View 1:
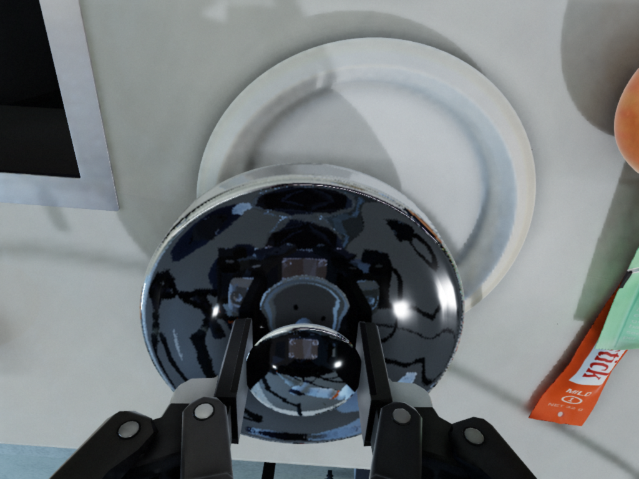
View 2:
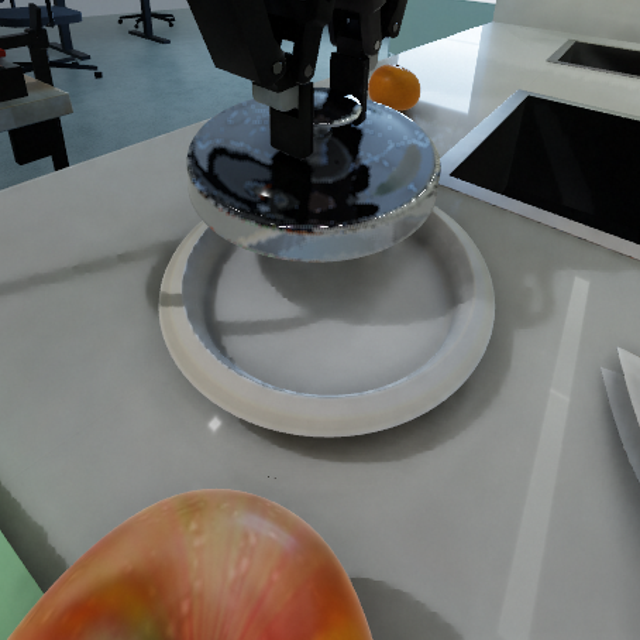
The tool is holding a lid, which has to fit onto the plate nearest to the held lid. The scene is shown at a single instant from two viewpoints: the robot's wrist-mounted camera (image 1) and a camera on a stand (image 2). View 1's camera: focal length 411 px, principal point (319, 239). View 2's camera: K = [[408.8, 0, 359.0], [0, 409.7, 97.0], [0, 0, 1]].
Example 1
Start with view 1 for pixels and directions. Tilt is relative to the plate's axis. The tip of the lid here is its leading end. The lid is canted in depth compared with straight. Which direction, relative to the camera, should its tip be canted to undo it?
Toward the camera
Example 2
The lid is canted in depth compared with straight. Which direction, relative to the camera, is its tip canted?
Away from the camera
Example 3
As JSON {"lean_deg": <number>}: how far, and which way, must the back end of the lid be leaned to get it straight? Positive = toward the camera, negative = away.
{"lean_deg": -4}
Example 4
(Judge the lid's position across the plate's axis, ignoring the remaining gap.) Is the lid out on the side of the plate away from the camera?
Yes
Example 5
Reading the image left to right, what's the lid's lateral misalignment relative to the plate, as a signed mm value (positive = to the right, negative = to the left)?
-23.9 mm
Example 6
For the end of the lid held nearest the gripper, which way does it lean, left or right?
right
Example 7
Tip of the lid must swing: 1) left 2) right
2
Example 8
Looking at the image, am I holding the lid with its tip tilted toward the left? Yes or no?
Yes
